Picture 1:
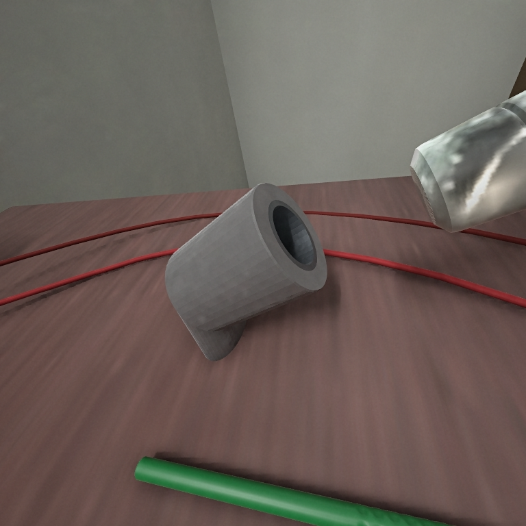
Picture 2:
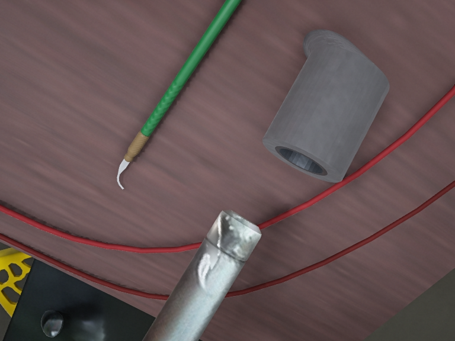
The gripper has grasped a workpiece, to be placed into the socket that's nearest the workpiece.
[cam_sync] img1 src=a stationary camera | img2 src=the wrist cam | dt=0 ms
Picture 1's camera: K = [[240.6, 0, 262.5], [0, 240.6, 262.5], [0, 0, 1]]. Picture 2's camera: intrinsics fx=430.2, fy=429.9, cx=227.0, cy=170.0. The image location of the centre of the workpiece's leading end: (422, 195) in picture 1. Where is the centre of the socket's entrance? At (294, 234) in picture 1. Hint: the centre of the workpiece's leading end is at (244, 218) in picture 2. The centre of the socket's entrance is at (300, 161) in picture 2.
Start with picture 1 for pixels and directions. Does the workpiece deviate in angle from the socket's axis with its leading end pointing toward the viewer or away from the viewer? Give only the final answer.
Toward

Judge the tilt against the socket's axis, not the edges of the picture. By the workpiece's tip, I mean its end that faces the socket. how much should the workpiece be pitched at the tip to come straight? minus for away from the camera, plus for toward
-2.6°

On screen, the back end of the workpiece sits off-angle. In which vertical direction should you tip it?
Up

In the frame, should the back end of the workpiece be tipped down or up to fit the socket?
up

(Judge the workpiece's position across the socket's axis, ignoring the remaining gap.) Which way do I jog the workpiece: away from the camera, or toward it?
away

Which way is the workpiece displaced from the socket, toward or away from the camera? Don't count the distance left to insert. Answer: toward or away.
toward

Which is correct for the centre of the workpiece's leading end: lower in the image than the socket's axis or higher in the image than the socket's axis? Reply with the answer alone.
Lower

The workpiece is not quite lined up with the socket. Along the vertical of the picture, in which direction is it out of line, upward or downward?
Downward
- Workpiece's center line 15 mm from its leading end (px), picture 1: (504, 160)
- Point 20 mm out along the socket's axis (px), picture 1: (348, 202)
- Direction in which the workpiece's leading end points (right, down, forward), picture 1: [-0.79, 0.33, 0.51]
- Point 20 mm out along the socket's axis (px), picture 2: (280, 198)
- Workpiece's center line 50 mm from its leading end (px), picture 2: (187, 312)
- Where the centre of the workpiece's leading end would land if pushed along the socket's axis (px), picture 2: (281, 150)
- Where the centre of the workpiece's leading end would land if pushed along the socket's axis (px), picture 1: (298, 258)
